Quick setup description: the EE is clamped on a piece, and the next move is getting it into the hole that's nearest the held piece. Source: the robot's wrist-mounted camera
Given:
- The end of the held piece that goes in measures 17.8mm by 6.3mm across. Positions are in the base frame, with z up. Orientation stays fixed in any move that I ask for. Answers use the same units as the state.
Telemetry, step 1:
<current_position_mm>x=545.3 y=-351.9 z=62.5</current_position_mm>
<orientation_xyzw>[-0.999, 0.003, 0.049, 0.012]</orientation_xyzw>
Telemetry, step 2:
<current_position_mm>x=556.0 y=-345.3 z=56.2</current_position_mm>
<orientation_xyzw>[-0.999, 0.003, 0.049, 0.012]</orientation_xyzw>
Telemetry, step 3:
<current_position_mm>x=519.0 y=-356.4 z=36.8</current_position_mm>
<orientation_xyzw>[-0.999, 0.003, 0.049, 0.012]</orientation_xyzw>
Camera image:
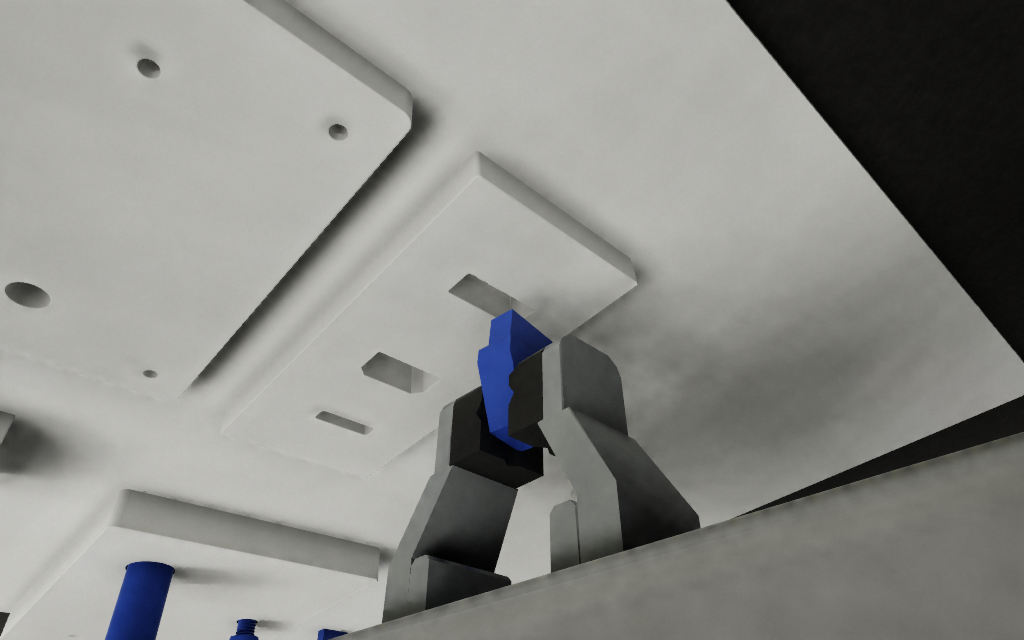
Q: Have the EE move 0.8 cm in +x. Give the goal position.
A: x=527.0 y=-356.4 z=36.8

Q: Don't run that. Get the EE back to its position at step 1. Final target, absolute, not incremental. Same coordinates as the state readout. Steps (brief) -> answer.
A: Now at x=519.0 y=-356.4 z=36.8
Move by x=26.3 y=4.5 z=25.7
x: 519.0 + 26.3 = 545.3
y: -356.4 + 4.5 = -351.9
z: 36.8 + 25.7 = 62.5
Answer: x=545.3 y=-351.9 z=62.5

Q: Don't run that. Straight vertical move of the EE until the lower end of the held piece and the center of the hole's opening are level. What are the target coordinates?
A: x=519.0 y=-356.4 z=26.2
